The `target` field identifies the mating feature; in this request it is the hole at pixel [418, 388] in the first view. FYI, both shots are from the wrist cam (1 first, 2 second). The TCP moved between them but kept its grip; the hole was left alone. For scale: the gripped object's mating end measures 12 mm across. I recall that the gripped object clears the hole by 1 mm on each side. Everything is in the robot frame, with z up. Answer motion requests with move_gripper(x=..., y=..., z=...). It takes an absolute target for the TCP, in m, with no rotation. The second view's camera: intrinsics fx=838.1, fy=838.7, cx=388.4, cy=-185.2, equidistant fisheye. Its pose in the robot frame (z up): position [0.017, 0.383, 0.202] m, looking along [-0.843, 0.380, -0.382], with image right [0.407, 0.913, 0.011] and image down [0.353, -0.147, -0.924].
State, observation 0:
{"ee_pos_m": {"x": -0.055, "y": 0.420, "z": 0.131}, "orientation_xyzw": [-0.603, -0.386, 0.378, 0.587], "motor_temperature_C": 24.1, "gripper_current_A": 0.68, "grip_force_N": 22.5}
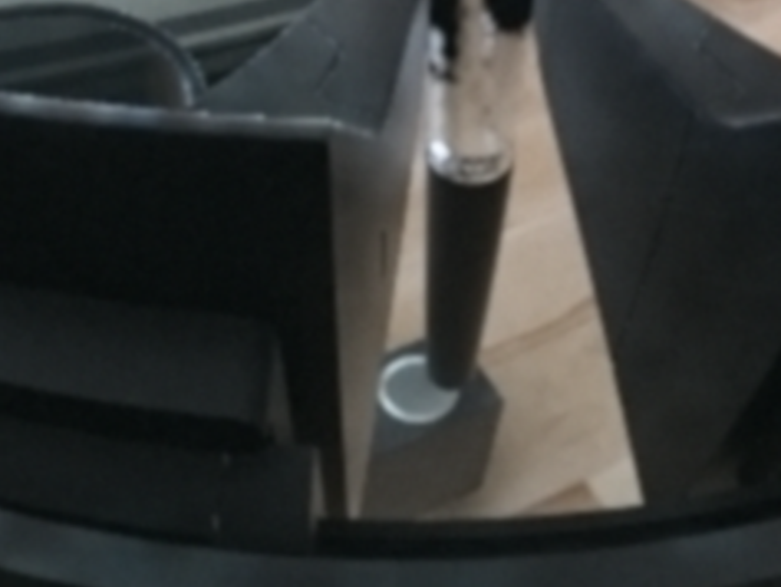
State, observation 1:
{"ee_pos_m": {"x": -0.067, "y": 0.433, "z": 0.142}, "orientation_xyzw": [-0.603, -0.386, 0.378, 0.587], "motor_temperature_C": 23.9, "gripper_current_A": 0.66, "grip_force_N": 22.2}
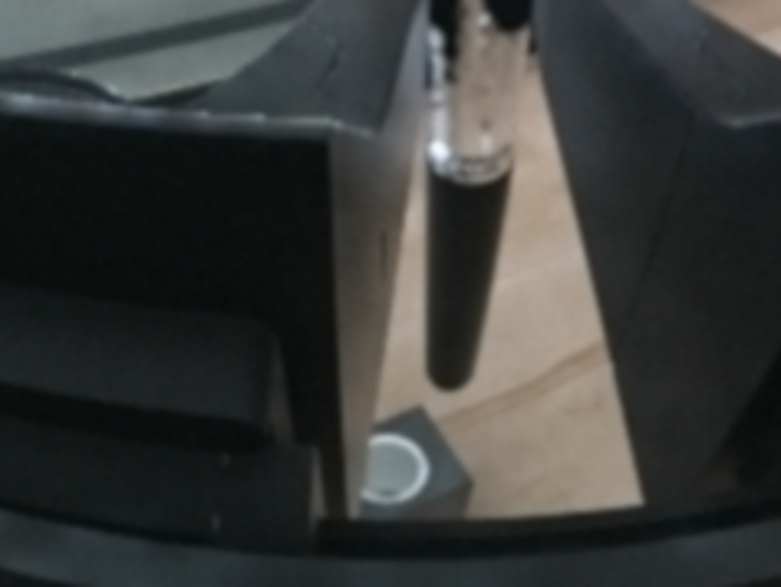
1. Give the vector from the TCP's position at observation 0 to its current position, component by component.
{"x": -0.012, "y": 0.013, "z": 0.011}
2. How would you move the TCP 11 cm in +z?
move_gripper(x=-0.067, y=0.433, z=0.252)
